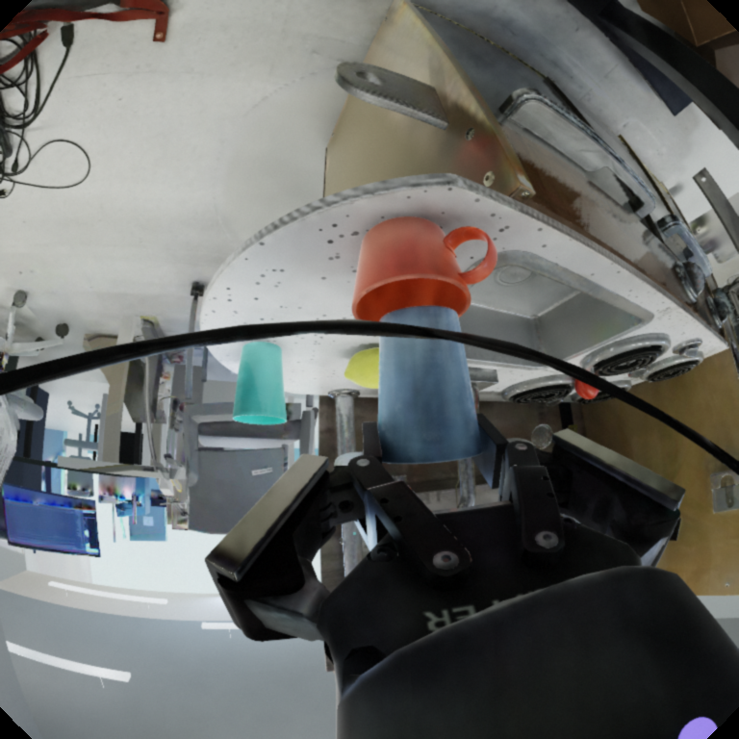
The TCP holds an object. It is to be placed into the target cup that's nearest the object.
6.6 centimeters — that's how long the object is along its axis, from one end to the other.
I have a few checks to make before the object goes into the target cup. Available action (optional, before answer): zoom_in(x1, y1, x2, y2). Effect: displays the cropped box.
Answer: zoom_in(290, 260, 540, 510)
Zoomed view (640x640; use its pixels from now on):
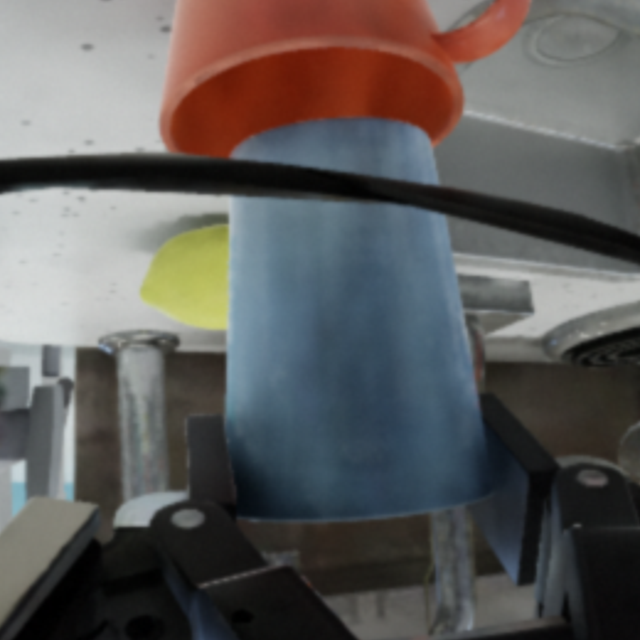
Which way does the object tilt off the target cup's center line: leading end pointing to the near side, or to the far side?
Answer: Near side
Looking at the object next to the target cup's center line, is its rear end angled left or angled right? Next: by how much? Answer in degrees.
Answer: 1 degree left
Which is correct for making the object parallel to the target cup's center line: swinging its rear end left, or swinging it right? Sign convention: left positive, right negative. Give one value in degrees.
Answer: -1
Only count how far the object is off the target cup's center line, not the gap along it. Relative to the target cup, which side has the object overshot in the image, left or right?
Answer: Right
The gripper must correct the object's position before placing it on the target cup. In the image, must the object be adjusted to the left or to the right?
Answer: To the left
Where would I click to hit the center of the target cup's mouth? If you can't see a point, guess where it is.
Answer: (313, 125)
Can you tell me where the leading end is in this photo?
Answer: (329, 147)
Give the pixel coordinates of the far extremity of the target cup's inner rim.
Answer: (320, 182)
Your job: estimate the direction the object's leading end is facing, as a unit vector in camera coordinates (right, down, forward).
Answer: [-0.06, -0.99, 0.14]
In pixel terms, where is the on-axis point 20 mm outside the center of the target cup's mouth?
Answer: (323, 223)
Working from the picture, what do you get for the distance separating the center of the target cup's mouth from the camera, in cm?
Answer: 16.9 cm
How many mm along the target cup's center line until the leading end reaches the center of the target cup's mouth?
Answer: 4.9 mm
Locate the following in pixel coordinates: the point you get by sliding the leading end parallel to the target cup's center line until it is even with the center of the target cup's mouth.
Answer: (326, 124)
